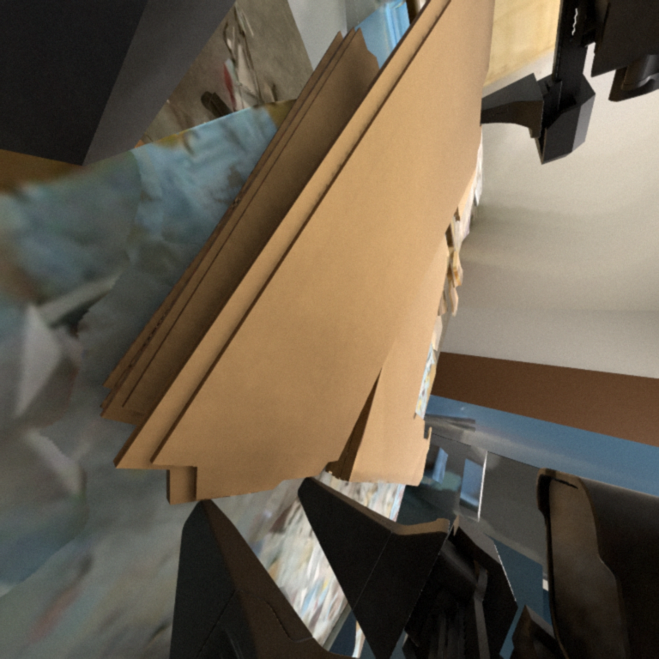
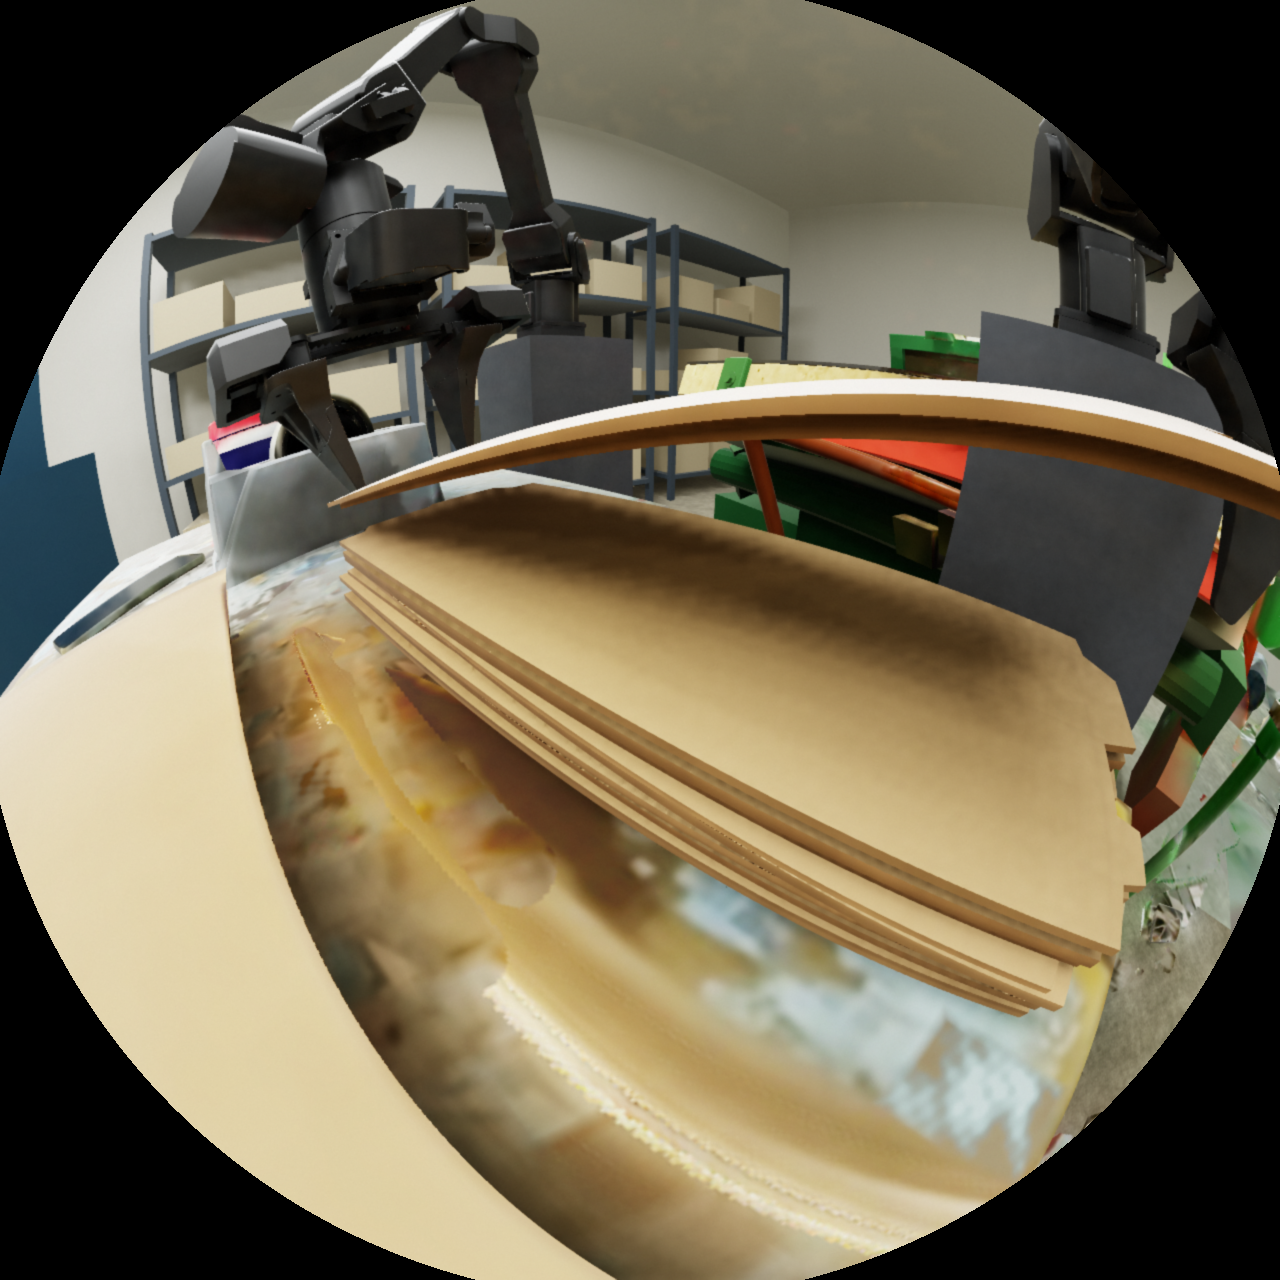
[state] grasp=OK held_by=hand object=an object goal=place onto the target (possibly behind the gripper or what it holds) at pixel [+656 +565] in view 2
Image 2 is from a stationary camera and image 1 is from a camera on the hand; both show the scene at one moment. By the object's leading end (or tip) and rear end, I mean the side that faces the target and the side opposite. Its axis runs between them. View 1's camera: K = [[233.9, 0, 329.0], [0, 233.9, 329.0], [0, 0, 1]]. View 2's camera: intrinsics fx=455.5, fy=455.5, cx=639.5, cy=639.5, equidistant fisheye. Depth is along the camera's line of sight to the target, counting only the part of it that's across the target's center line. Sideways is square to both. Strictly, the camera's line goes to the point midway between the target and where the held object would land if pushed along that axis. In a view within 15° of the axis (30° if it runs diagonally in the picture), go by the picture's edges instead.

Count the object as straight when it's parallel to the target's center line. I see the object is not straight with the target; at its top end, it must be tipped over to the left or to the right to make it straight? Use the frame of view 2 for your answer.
It must be tipped to the right.
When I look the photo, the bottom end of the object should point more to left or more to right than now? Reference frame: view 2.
left
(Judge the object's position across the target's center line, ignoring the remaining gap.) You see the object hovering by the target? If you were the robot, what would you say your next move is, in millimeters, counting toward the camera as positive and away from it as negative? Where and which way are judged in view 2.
+8.1 mm
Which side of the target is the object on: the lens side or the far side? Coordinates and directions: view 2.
the far side
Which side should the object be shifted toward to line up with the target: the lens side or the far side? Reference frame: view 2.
the lens side
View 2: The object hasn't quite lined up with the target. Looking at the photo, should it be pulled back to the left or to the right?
It should be pulled back to the right.
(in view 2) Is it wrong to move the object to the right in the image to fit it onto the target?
No
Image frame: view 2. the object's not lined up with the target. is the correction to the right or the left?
to the right
